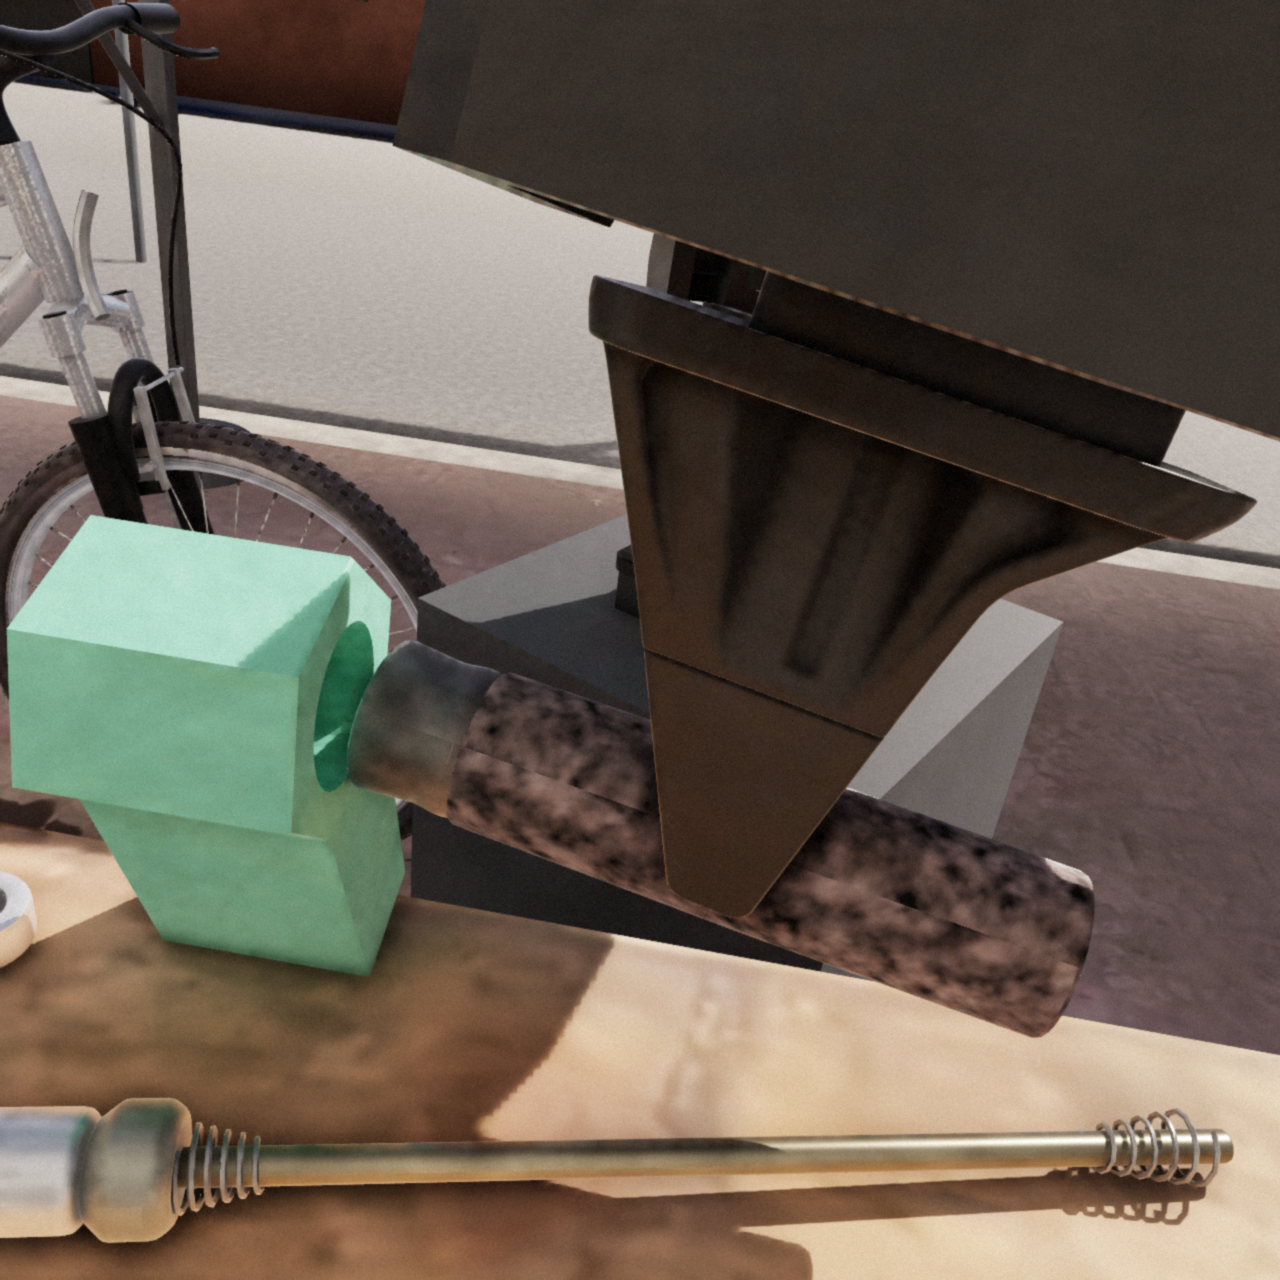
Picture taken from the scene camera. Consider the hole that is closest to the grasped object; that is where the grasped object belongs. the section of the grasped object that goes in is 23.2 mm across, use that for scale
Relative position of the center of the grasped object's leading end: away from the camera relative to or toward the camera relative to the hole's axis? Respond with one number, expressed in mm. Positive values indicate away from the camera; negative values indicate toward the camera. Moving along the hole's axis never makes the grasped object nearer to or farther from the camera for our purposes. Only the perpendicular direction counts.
9

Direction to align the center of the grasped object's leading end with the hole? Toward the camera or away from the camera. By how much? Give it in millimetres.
9 mm toward

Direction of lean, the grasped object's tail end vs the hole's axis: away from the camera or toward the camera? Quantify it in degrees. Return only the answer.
3° toward

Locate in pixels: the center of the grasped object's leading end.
(379,710)

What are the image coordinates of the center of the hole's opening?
(345,706)

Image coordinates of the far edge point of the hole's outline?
(369,710)

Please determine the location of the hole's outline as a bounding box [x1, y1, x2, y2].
[313, 620, 373, 791]

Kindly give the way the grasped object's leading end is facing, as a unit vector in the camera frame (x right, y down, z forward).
[-0.94, -0.33, 0.12]

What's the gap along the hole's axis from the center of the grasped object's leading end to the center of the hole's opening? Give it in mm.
2 mm

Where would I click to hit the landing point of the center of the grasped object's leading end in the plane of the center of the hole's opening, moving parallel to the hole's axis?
(363,708)

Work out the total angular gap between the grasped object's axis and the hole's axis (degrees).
11
